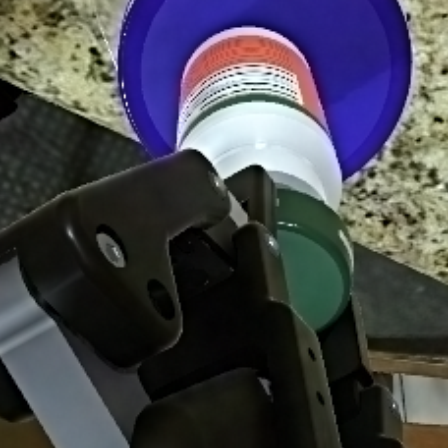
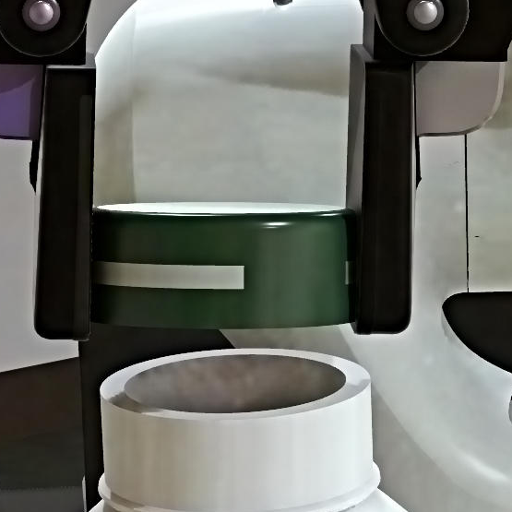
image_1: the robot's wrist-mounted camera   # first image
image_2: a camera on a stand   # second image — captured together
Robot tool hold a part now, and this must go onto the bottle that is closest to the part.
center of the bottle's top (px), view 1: [262, 231]
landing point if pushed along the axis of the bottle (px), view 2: [223, 390]
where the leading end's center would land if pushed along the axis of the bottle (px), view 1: [277, 229]

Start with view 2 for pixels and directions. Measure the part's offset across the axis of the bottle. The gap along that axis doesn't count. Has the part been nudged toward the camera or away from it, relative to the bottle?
Toward it

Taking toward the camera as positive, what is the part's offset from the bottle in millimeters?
3 mm
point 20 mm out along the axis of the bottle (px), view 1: [267, 273]
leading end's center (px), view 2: [220, 318]
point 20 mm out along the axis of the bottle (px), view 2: [229, 242]
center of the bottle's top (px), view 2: [234, 382]

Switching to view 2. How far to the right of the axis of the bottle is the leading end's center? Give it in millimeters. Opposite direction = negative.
-2

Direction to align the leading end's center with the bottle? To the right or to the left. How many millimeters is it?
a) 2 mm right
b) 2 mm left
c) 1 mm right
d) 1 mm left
a
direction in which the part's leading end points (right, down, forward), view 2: [0.00, 0.99, 0.13]
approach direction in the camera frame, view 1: [-0.09, -0.51, 0.86]

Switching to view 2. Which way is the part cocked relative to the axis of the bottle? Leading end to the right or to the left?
left
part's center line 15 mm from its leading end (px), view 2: [221, 208]

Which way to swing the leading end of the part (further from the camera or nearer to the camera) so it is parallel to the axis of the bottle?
further

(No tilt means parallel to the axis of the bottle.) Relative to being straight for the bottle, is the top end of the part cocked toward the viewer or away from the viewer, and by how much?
Away from the viewer, 10°
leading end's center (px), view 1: [279, 250]

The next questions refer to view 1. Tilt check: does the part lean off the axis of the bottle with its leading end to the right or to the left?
right
